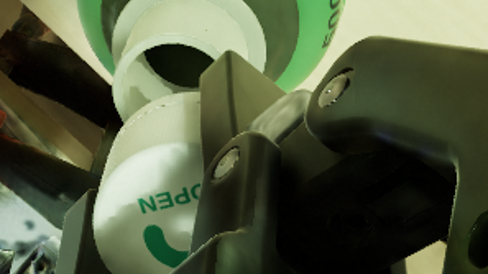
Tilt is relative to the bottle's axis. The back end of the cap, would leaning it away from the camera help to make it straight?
Yes
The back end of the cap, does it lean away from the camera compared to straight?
No
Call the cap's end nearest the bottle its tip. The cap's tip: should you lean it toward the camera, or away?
toward
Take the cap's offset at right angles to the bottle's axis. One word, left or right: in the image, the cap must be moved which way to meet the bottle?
left
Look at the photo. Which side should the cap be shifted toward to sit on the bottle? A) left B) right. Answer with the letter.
A
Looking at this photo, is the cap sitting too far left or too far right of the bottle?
It's sitting too far right.
